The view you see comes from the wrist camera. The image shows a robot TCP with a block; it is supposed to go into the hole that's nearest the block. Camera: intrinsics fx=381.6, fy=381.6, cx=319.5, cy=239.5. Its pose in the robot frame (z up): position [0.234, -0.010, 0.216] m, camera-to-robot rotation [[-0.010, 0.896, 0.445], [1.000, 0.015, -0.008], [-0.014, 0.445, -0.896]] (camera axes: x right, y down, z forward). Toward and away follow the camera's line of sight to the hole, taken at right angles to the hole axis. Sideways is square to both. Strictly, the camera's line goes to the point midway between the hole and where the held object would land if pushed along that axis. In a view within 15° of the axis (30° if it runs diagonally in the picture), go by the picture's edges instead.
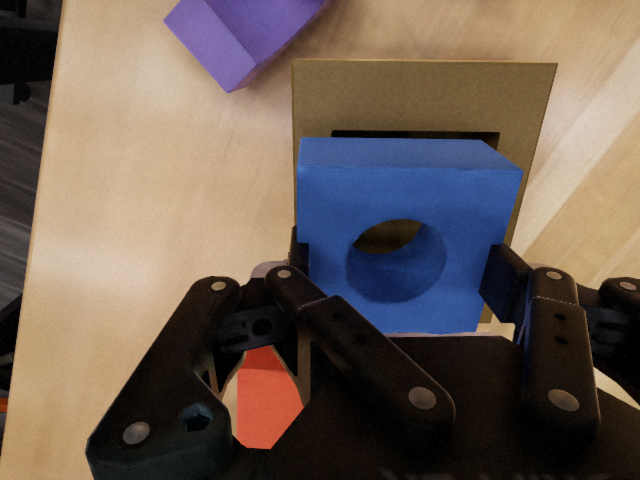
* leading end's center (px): [382, 219]
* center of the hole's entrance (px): [406, 209]
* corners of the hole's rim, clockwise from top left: [331, 129], [500, 131], [469, 276], [327, 274]
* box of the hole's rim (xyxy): [327, 129, 500, 276]
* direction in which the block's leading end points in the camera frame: [-0.02, -0.50, 0.87]
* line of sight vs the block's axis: 29°
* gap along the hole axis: 14.1 mm
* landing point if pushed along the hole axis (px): [378, 208]
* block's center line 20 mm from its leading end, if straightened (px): [388, 238]

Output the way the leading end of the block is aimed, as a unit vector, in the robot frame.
[-0.06, -0.03, -1.00]

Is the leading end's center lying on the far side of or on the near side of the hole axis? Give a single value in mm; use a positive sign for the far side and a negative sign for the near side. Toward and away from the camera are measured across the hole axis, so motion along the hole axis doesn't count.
-6.6

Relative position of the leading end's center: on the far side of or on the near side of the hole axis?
near side

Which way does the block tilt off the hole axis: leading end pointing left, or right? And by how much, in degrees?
0°

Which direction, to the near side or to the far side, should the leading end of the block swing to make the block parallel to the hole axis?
far side

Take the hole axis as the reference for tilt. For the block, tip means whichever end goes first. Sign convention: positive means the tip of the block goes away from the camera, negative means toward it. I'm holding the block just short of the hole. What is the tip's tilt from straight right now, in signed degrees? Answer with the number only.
-4

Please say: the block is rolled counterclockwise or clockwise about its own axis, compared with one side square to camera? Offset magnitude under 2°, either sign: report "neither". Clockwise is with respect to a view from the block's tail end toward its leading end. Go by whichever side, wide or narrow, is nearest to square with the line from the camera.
clockwise
